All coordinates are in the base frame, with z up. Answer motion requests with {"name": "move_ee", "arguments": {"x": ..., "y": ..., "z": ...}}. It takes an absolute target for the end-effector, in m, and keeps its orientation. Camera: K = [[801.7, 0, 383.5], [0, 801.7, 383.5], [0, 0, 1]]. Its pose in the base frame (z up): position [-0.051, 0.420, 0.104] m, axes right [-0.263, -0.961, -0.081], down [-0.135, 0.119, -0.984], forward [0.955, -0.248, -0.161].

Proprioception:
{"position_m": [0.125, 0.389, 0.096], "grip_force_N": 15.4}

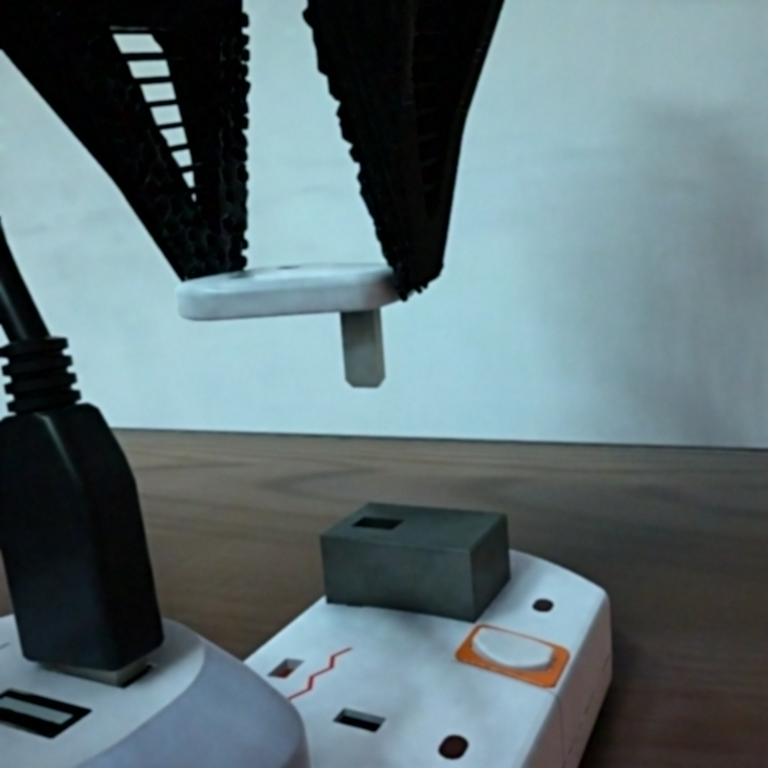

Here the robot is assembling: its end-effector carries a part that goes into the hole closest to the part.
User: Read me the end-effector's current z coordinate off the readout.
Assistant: 0.096
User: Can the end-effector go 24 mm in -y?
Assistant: {"name": "move_ee", "arguments": {"x": 0.125, "y": 0.365, "z": 0.096}}
